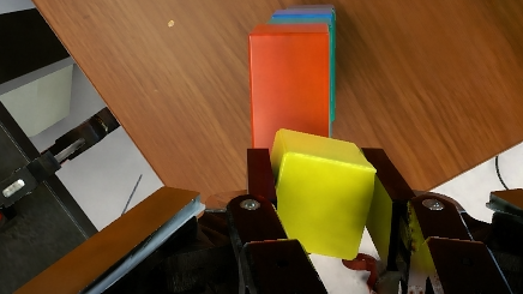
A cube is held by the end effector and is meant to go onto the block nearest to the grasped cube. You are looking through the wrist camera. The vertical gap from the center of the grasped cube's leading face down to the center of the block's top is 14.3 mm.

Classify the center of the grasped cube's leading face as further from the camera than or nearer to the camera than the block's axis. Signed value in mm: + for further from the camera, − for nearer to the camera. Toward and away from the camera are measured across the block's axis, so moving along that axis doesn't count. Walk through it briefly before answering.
Leading end at (307, 174), block at (289, 113)
Gap along the axis ≈ 14.3 mm
Pushed straight on, it lands at (308, 159)
Its miss has a component of 42.7 px further from the camera
Scale that way ≈ 2.56 px/mm
Offset = 42.7 / 2.56 = 16.7 mm
Answer: +16.7
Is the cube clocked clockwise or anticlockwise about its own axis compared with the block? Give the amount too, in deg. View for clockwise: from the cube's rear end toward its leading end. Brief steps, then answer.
Across its leading end, its midline runs from (267, 166) to (347, 183)
Matched to the block, that would run from (266, 176) to (348, 172)
So it's rolled about 15° clockwise
Answer: clockwise, 15°
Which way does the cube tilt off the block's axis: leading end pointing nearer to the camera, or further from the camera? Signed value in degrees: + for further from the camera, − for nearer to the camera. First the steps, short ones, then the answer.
Leading end at (307, 174)
20 mm back along its center line: (316, 195)
If it were straight, that would be at (306, 200)
The difference has a component of 5.9 px nearer to the camera
At about 2.99 px/mm, that's 5.9 / 2.99 = 2.0 mm
Its rear end leans asin(2.0 / 20) = 6° that way, so its leading end points further from the camera
Answer: +6
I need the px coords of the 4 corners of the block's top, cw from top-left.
(246, 33), (329, 31), (330, 190), (252, 188)
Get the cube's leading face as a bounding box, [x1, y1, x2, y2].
[258, 125, 357, 221]
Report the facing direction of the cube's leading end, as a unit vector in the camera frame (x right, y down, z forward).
[-0.02, -0.14, 0.99]
